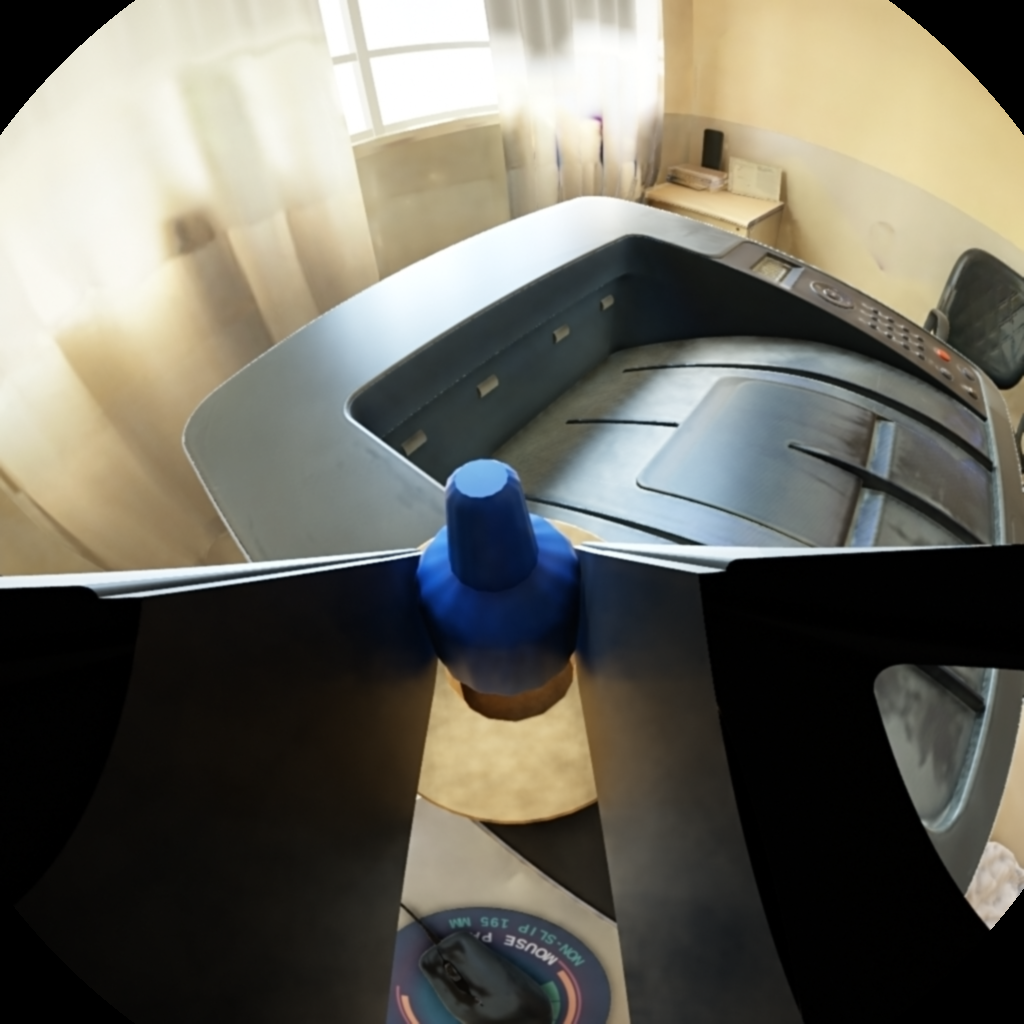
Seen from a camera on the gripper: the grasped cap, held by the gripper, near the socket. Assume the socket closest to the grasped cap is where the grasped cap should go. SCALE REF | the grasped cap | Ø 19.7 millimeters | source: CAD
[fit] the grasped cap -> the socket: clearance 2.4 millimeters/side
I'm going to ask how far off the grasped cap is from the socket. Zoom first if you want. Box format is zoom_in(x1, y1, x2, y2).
zoom_in(310, 330, 800, 820)
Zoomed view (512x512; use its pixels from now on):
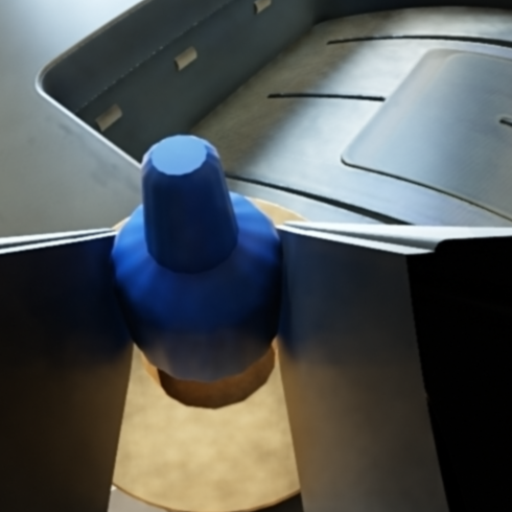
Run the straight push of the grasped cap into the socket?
No. Swing the grasped cap's tail end 5° toward the viewer, pivoting on its lower end. Shift the grasped cap 2.3 mm away from the viewer. Then slide it straight in.
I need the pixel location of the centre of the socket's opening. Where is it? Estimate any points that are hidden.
(209, 339)
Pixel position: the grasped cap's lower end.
(204, 308)
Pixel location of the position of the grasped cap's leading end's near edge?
(223, 380)
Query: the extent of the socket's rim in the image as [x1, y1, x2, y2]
[140, 275, 280, 408]
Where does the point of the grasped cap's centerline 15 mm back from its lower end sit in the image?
(193, 244)
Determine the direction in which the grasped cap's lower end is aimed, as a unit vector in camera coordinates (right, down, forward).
[0.06, 0.65, 0.76]
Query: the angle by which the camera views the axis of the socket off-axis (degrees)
17°
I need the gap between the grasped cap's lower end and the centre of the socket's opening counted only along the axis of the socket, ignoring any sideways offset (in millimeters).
21.9 mm
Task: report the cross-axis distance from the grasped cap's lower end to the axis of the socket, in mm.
2.3 mm
